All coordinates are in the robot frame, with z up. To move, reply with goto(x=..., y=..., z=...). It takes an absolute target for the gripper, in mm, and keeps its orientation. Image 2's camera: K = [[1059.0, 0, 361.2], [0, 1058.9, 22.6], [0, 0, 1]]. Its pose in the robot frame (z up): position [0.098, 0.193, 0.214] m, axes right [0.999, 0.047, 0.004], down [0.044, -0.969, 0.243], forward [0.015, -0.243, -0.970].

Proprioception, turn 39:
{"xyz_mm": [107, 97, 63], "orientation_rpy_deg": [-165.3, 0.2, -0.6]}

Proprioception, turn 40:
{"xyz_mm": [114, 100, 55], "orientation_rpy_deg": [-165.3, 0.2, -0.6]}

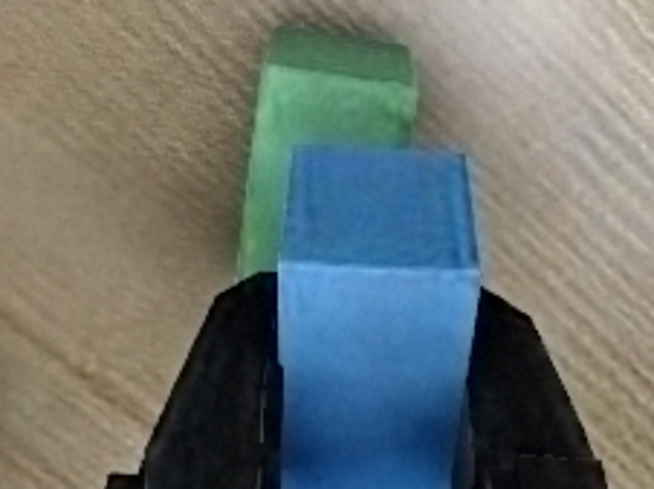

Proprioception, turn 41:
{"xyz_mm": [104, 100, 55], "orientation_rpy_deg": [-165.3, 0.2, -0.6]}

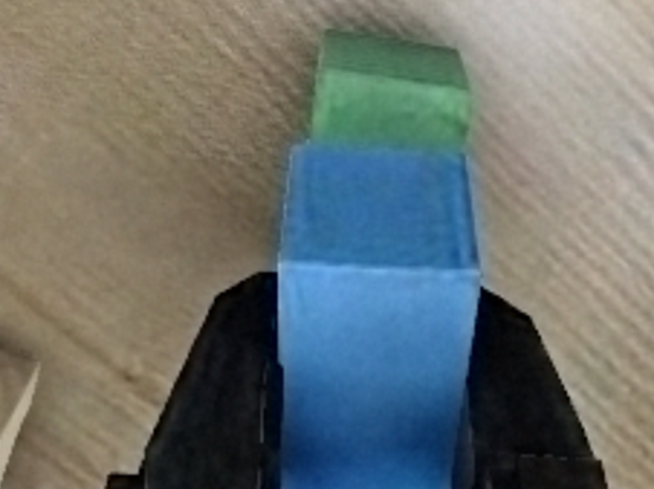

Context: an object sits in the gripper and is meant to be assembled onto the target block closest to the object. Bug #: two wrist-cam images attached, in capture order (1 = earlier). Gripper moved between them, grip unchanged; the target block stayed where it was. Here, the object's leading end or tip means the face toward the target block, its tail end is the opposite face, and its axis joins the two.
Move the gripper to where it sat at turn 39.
goto(x=107, y=97, z=63)
